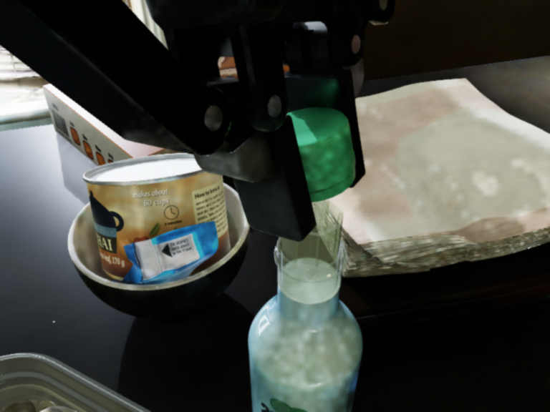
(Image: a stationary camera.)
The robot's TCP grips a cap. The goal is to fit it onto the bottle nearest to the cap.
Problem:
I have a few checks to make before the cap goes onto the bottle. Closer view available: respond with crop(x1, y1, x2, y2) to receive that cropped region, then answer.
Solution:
crop(220, 110, 400, 290)
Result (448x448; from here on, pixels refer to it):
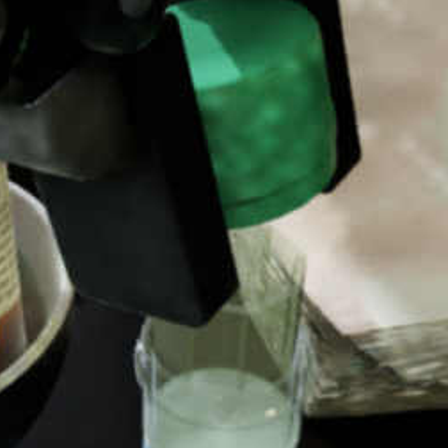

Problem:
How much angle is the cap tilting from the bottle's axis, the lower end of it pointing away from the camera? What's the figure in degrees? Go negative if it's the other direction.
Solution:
-1

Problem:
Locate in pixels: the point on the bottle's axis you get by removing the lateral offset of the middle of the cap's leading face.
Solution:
x=237, y=161

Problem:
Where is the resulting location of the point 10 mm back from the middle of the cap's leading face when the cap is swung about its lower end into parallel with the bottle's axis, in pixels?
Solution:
x=239, y=101

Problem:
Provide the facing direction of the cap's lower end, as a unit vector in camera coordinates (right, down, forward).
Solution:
[0.21, 0.80, 0.57]

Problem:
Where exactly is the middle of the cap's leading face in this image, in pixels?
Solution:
x=235, y=171

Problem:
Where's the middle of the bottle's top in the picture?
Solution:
x=230, y=262

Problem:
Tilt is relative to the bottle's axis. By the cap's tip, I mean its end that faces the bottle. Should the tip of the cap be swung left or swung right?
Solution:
It should be swung left.

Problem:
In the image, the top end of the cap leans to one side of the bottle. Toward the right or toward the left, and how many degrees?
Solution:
Toward the left, 12°

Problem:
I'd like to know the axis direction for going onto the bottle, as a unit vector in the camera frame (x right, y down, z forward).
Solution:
[0.00, 0.79, 0.62]

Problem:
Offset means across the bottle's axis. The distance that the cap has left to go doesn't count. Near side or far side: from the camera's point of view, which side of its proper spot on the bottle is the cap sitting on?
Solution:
Near side

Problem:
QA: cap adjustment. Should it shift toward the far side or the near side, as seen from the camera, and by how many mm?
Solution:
Far side, 2.2 mm

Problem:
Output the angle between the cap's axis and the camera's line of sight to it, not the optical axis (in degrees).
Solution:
58

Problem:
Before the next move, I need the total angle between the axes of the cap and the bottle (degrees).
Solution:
12
